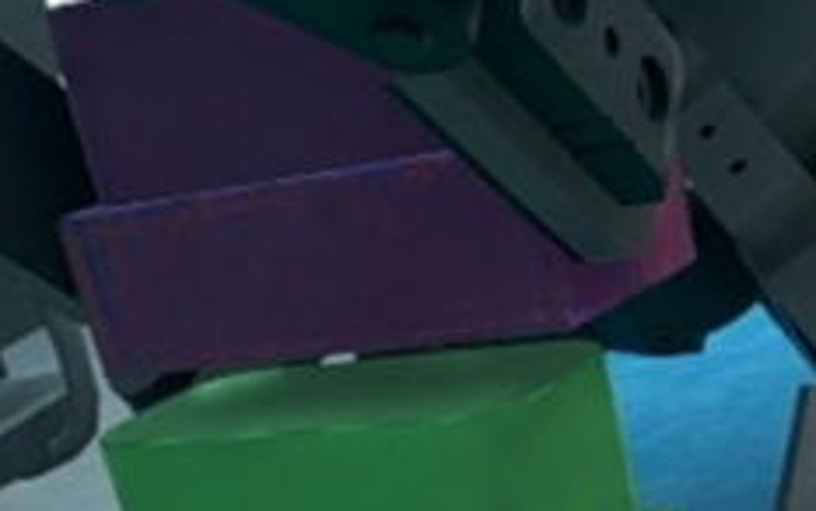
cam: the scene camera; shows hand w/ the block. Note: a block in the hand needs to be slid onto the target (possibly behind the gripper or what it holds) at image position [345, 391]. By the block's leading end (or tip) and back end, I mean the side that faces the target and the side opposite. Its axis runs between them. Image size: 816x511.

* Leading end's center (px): [397, 323]
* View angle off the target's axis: 78°
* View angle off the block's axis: 80°
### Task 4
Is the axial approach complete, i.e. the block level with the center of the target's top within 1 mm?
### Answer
No
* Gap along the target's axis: 5.4 mm
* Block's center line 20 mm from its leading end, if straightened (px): [352, 149]
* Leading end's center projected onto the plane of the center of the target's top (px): [408, 367]
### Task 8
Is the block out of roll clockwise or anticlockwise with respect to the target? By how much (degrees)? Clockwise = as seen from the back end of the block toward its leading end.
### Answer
0°
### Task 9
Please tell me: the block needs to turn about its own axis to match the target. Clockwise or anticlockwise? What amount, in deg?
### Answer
0°
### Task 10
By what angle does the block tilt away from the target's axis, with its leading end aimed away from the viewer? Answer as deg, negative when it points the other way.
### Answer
0
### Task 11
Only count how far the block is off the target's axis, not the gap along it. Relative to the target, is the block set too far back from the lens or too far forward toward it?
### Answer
Too far back from the lens, 4.2 mm.
